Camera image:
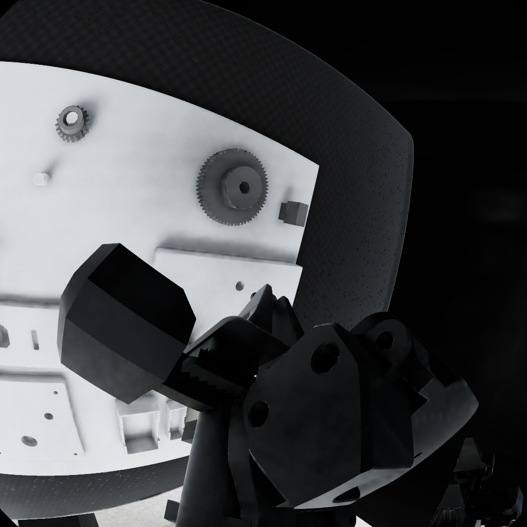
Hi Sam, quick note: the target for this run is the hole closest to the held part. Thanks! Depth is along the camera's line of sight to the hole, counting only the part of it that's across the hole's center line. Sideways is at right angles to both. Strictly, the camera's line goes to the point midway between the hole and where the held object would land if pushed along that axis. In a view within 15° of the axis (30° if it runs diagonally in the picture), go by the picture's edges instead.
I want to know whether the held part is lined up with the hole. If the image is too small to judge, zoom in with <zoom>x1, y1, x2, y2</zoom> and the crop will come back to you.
<zoom>210, 240, 310, 340</zoom>
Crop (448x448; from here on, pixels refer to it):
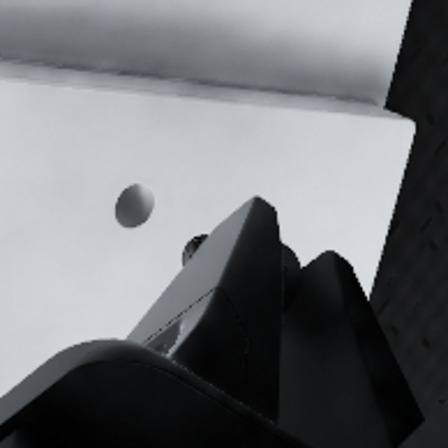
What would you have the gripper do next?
Swing the held part's rear end 4.4 degrees toward the bottom of the picture and 22.5 degrees away from the viewer, pivoting on its leading end. Move the held part 2 mm toward the top of the picture. Then slide it straight in.
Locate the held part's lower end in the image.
(202, 257)
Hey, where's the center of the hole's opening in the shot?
(135, 206)
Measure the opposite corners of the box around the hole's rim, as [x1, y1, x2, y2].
[115, 184, 154, 227]
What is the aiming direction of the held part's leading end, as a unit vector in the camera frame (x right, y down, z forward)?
[-0.38, 0.00, 0.92]
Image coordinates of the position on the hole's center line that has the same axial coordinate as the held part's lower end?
(206, 249)
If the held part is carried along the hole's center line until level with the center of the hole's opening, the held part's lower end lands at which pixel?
(130, 212)
